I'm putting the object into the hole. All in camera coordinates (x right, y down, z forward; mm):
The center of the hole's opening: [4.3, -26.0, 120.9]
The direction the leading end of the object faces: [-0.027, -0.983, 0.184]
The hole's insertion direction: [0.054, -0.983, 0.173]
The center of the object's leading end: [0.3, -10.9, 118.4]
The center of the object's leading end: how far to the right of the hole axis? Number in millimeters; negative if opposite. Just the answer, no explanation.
-3.1
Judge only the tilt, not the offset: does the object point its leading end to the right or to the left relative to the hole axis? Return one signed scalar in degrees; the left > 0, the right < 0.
5
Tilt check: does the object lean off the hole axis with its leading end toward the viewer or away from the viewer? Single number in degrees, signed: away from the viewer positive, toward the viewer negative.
1
